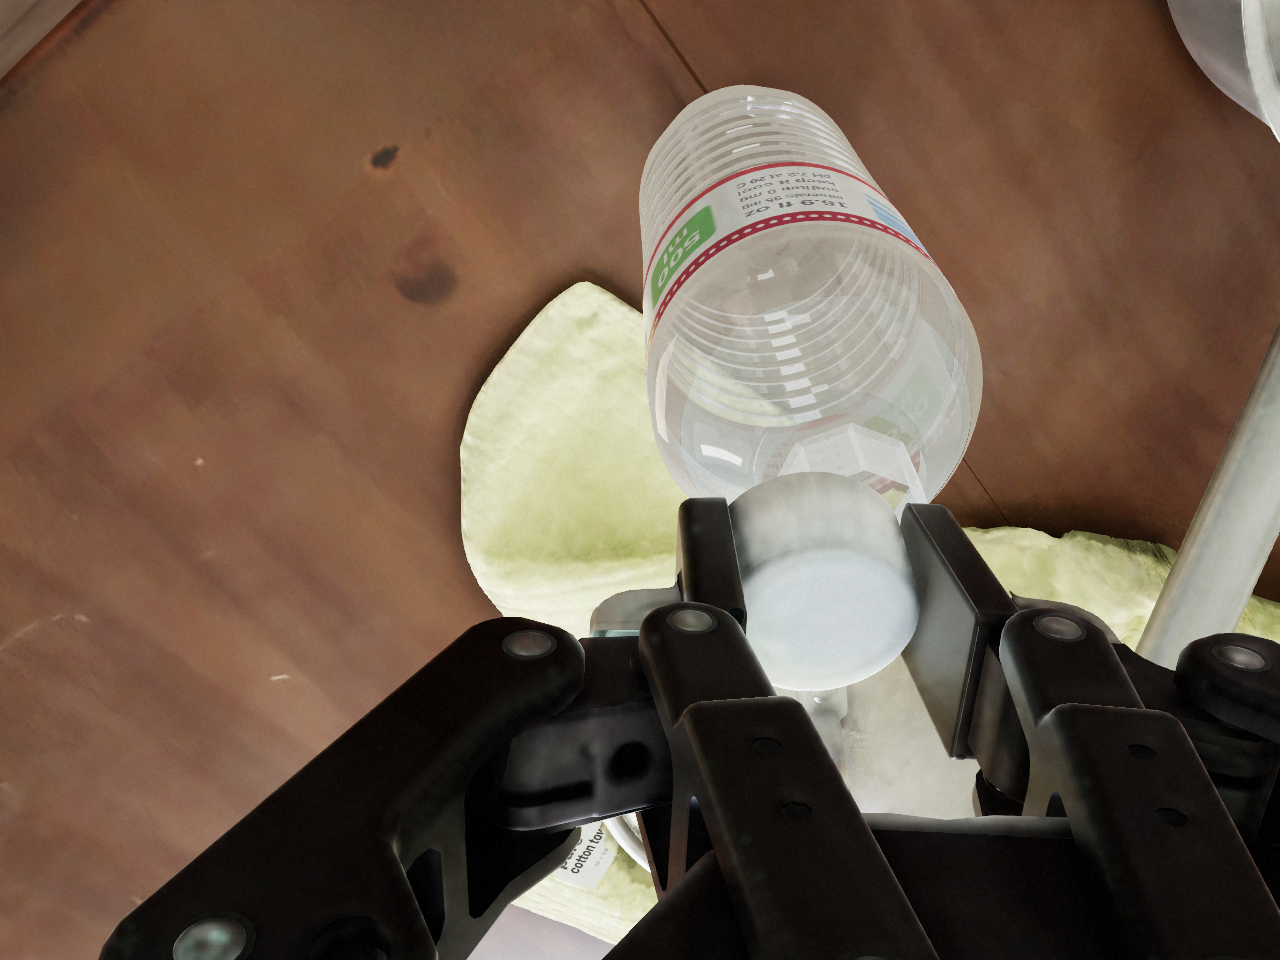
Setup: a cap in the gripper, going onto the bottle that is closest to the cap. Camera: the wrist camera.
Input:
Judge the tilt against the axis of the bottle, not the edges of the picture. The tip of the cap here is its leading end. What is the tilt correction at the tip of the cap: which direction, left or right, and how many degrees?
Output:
Left, 1.5°
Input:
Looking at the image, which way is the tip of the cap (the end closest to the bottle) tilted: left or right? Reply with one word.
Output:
right
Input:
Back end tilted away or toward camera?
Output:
away
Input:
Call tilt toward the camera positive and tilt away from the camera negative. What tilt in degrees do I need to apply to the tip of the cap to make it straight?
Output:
-4.5°
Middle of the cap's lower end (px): (803, 549)
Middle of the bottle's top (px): (858, 529)
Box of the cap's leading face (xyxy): [707, 470, 900, 620]
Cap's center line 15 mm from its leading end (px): (817, 615)
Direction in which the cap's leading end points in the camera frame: [-0.01, -0.58, 0.81]
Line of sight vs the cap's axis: 39.9°
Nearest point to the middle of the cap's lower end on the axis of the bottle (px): (863, 543)
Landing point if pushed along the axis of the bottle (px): (800, 535)
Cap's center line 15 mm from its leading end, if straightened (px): (818, 608)
